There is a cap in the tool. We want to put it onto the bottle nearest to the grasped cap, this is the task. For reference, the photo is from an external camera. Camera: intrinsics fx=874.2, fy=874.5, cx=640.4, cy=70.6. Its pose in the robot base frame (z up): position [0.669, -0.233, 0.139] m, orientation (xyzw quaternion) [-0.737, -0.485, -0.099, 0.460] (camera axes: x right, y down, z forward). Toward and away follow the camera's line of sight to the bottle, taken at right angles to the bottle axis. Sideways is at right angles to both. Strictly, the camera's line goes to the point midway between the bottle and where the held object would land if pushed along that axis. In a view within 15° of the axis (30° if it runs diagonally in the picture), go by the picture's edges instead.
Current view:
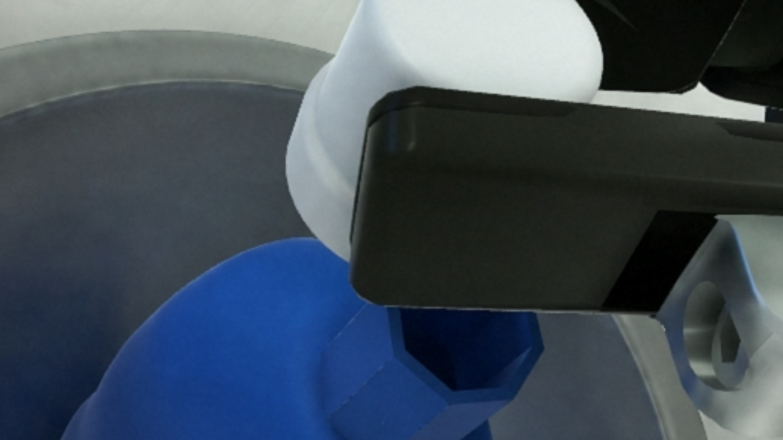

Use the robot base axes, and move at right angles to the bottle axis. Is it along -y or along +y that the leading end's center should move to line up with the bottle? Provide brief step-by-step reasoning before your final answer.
Move right ≈ 14.6 mm, along [0.93, 0.38, 0.00]
Move to the far side ≈ 2.1 mm, along [-0.38, 0.93, 0.00]
y: 14.6 × 0.38 + 2.1 × 0.93 = 7.5 mm
So: +y
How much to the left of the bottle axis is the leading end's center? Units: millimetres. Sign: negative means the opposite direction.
+14.6
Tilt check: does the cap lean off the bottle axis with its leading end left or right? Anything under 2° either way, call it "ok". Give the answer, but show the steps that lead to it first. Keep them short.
Leading end at [416, 176]
20 mm back along its center line: [483, 43]
If it were straight, that would be at [517, 60]
The difference has a component of 35.1 px left
At about 11.3 px/mm, that's 35.1 / 11.3 = 3.1 mm
Its back end leans asin(3.1 / 20) = 9° that way, so its leading end points right
So: Right
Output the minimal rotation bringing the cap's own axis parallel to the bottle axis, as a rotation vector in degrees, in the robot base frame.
[-7, 7, 0]
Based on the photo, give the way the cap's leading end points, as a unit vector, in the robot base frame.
[0.12, 0.12, -0.99]
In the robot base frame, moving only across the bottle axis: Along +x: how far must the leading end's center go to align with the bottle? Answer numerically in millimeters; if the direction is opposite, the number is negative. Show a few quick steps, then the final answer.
Move right ≈ 14.6 mm, along [0.93, 0.38, 0.00]
Move to the far side ≈ 2.1 mm, along [-0.38, 0.93, 0.00]
x: 14.6 × 0.93 + 2.1 × -0.38 = 12.8 mm
So: +12.8
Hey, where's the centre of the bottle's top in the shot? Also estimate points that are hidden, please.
[467, 318]
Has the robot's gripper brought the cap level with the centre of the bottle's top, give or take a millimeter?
No
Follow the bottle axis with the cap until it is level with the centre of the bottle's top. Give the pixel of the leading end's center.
[363, 237]
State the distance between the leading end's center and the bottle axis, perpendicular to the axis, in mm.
14.8 mm
